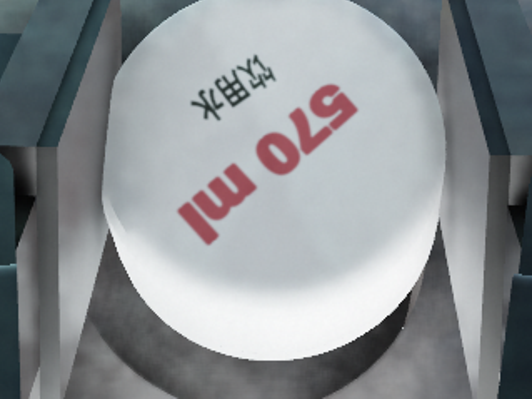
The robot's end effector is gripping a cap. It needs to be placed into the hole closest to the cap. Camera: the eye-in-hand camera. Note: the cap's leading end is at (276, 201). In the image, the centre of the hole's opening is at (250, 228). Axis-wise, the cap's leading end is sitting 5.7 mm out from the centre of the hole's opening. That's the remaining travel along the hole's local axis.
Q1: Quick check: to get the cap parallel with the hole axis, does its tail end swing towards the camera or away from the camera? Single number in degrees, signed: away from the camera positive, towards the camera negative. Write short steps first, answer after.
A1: Leading end at (276, 201)
10 mm back along its center line: (271, 163)
If it were straight, that would be at (283, 163)
The difference has a component of 2.2 px towards the camera
At about 10.04 px/mm, that's 2.2 / 10.04 = 0.2 mm
Its tail end leans asin(0.2 / 10) = 1° that way, so its leading end points away from the camera
Final answer: +1
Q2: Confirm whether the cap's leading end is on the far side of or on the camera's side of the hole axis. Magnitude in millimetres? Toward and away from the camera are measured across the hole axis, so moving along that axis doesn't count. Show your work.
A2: Leading end at (276, 201), hole at (250, 228)
Gap along the axis ≈ 5.7 mm
Pushed straight in, it lands at (271, 220)
Its miss has a component of 11.6 px away from the camera
Scale that way ≈ 9.5 px/mm
Offset = 11.6 / 9.5 = 1.2 mm
Final answer: Far side, 1.2 mm
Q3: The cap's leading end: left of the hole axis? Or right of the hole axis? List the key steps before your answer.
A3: Leading end at (276, 201), hole at (250, 228)
Gap along the axis ≈ 5.7 mm
Pushed straight in, it lands at (271, 220)
Its miss has a component of 19.9 px right
Scale that way ≈ 9.68 px/mm
Offset = 19.9 / 9.68 = 2.1 mm
Final answer: Right
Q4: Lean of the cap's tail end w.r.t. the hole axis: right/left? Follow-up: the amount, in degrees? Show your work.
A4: Leading end at (276, 201)
10 mm back along its center line: (271, 163)
If it were straight, that would be at (283, 163)
The difference has a component of 12.1 px left
At about 10.47 px/mm, that's 12.1 / 10.47 = 1.2 mm
Its tail end leans asin(1.2 / 10) = 7° that way, so its leading end points right
Final answer: Left, 7 degrees
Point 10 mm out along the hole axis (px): (256, 193)
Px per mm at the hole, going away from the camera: 9.5
